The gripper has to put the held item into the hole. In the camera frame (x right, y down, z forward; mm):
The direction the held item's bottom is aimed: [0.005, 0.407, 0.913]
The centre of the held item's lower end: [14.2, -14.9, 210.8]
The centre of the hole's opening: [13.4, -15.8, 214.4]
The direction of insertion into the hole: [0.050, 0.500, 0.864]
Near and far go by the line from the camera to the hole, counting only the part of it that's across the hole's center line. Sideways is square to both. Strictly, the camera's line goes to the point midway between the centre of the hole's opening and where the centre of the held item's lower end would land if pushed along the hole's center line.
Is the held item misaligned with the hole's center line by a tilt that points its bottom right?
No
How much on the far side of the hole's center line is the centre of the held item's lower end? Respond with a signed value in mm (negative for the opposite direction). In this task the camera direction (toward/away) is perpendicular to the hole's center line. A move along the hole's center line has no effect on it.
-2.5
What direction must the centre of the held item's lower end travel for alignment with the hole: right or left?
Left
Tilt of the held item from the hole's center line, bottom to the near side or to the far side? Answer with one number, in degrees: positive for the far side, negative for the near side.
5.9
